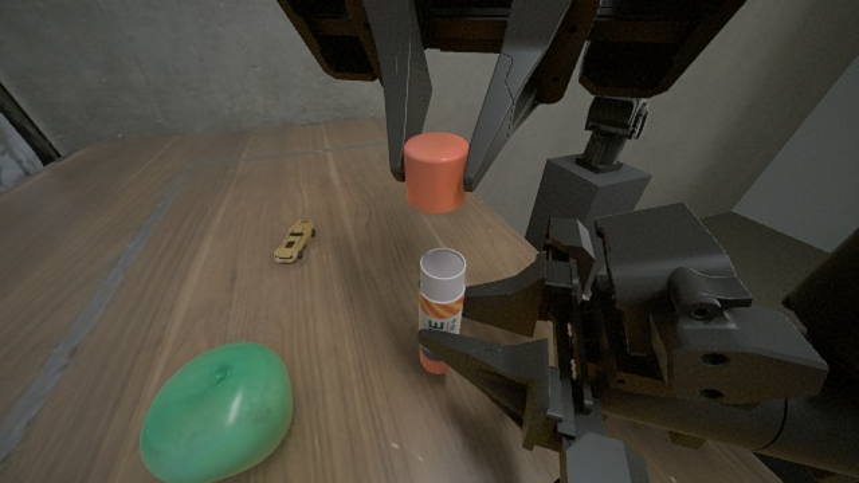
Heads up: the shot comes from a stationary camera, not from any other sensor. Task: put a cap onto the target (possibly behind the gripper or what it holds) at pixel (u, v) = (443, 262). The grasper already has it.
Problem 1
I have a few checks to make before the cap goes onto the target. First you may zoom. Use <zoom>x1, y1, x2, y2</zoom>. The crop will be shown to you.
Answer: <zoom>320, 100, 520, 300</zoom>
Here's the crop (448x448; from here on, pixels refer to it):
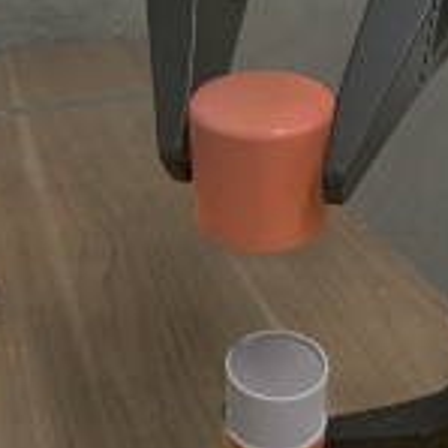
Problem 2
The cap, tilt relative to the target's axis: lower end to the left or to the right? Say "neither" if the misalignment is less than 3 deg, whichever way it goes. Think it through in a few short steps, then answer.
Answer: Lower end at (261, 213)
20 mm back along its center line: (261, 123)
If it were straight, that would be at (264, 118)
The difference has a component of 2.2 px to the left
At about 5.33 px/mm, that's 2.2 / 5.33 = 0.4 mm
Its top leans asin(0.4 / 20) = 1° that way, so its lower end points to the right
Answer: neither
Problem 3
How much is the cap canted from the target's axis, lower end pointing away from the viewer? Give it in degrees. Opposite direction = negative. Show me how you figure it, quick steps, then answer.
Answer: Lower end at (261, 213)
20 mm back along its center line: (261, 123)
If it were straight, that would be at (264, 118)
The difference has a component of 3.8 px toward the viewer
At about 1.97 px/mm, that's 3.8 / 1.97 = 1.9 mm
Its top leans asin(1.9 / 20) = 5° that way, so its lower end points away from the viewer
Answer: 5
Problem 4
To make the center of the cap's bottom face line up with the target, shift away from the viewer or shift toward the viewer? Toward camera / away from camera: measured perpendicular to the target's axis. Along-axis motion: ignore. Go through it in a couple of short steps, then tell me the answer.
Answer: Lower end at (261, 213), target at (277, 362)
Gap along the axis ≈ 36.9 mm
Pushed straight on, it lands at (257, 346)
Its miss has a component of 15.5 px away from the viewer
Scale that way ≈ 2.75 px/mm
Offset = 15.5 / 2.75 = 5.6 mm
Answer: Toward
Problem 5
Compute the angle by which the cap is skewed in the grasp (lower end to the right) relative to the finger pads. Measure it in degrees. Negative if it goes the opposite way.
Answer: 0
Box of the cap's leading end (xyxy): [196, 178, 327, 253]
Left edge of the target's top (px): (225, 360)
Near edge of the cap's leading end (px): (259, 253)
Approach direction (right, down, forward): [-0.01, 0.79, 0.62]
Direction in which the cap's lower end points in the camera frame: [0.02, 0.72, 0.69]
